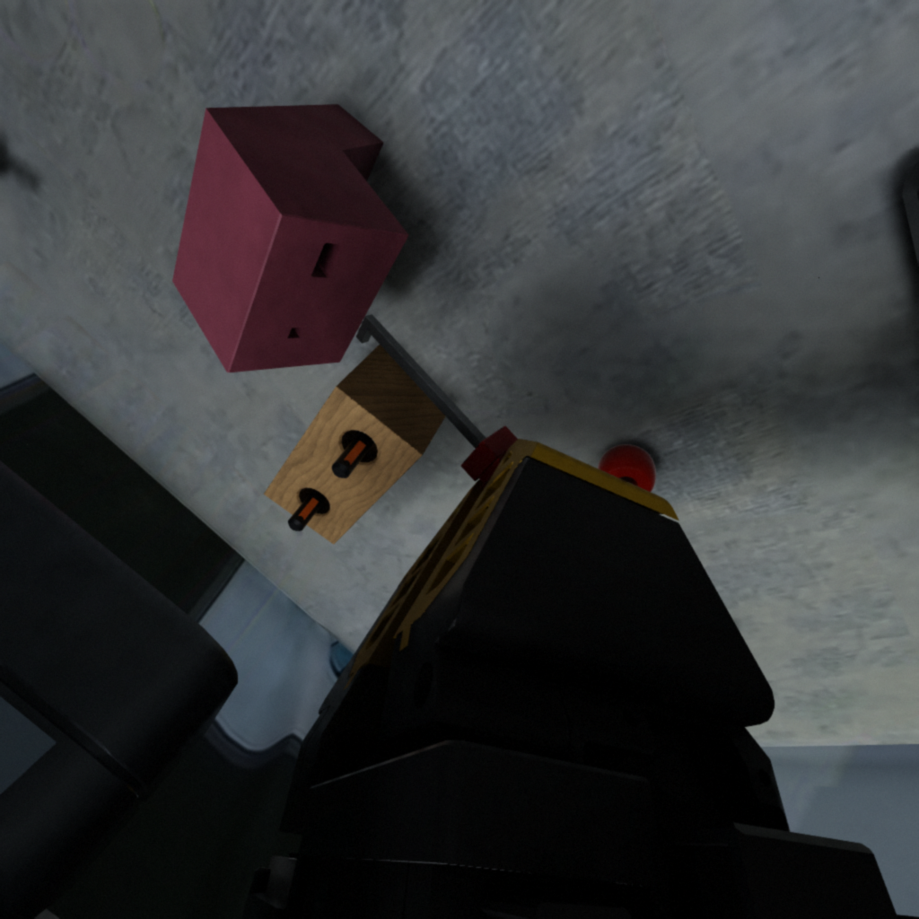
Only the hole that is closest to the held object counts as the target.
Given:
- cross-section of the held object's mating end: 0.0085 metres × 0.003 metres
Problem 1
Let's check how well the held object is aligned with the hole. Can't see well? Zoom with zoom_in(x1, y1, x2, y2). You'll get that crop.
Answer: zoom_in(210, 140, 470, 400)
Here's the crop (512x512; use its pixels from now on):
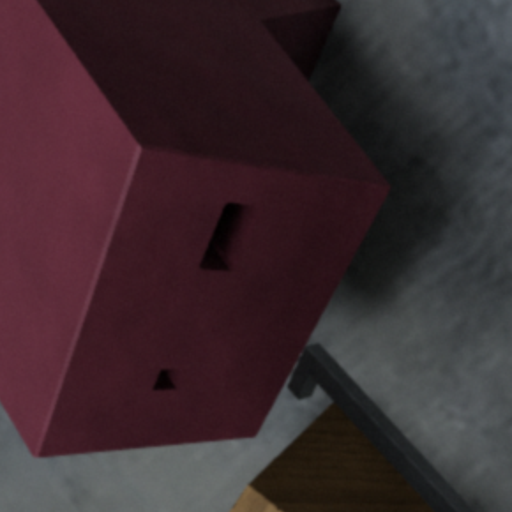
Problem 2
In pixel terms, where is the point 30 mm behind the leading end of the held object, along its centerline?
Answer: (434, 509)
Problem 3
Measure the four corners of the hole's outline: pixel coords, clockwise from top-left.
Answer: (226, 202), (263, 206), (234, 271), (198, 269)
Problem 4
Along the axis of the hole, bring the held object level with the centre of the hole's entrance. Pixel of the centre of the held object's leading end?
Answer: (217, 245)
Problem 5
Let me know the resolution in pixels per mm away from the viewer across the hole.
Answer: 4.6
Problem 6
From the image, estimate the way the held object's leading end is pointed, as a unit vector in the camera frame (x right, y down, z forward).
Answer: [-0.67, -0.73, 0.13]
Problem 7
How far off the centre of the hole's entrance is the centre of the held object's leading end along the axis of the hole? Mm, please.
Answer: 25.5 mm
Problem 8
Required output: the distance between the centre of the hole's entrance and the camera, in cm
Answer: 16.3 cm
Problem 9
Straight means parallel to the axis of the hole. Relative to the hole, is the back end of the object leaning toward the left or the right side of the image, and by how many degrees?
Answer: Toward the right side, 7 degrees
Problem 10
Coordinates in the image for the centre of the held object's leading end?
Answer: (302, 364)
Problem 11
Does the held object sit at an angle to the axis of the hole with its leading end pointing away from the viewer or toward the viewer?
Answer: toward
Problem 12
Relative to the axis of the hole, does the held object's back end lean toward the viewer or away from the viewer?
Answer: away
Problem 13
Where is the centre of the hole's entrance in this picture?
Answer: (230, 238)
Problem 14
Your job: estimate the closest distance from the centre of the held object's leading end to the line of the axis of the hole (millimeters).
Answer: 2.3 mm
